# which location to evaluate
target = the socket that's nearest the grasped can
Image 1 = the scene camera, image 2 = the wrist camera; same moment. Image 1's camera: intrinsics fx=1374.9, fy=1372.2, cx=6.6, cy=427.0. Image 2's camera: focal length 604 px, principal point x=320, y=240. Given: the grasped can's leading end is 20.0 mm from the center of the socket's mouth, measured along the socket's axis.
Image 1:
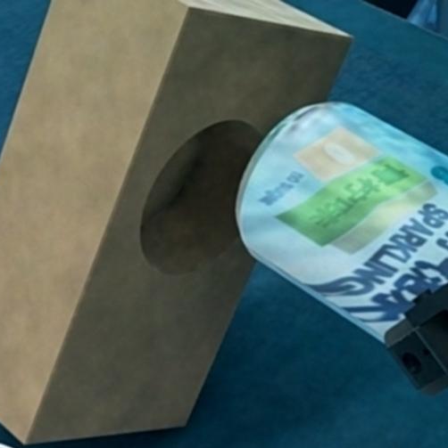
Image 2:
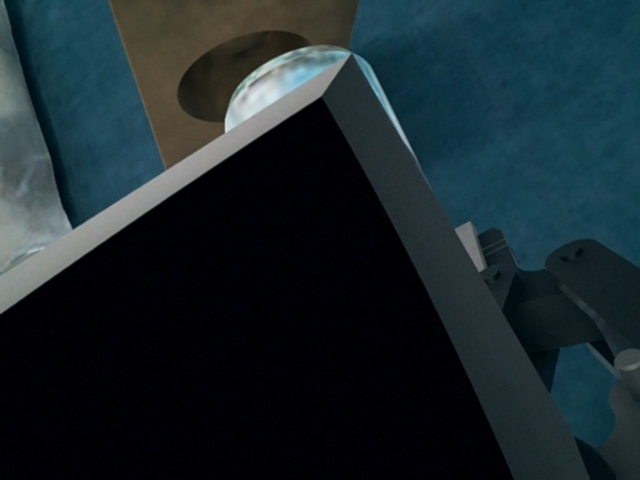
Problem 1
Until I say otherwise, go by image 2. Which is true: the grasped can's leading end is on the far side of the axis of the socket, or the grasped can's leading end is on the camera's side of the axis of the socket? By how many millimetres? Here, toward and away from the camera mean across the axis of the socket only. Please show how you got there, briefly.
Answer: Image 2: leading end at x=293, y=90, socket at x=248, y=80
Image 1: leading end at x=290, y=174, socket at x=205, y=199
Let g be the gap along the axis, d the offset away from image 2's camera, and s the offset to the right in image 2
s ≈ 13.8 mm
In image 2 it looks 8.4 mm out along the axis: 0.85 g + 0.53 d - 0.02 s = 8.4
In image 1 it looks -20.7 mm across the axis (down is positive): 0.85 d - 0.53 s = -20.7
Solving: g = 20.0 mm, d = -15.7 mm
Answer: 15.7 mm to the camera's side
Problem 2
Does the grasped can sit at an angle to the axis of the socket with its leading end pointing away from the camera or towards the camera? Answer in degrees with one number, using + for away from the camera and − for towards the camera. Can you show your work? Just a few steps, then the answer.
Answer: Leading end at x=293, y=90
10 mm back along its center line: x=303, y=114
If it were straight, that would be at x=303, y=114
The difference has a component of 0.2 px away from the camera
At about 1.36 px/mm, that's 0.2 / 1.36 = 0.1 mm
Its tail end leans asin(0.1 / 10) = 1° that way, so its leading end points towards the camera
Answer: -1
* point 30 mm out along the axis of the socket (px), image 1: x=269, y=241
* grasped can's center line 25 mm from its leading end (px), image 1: x=349, y=210
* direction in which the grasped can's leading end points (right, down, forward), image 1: [-0.60, -0.54, 0.58]
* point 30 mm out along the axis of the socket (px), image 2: x=274, y=147
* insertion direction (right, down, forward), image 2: [-0.36, -0.89, 0.27]
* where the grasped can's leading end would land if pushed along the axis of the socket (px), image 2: x=273, y=43
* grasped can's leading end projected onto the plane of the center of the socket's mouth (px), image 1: x=246, y=148
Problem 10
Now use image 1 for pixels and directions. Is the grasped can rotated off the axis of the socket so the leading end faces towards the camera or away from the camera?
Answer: towards
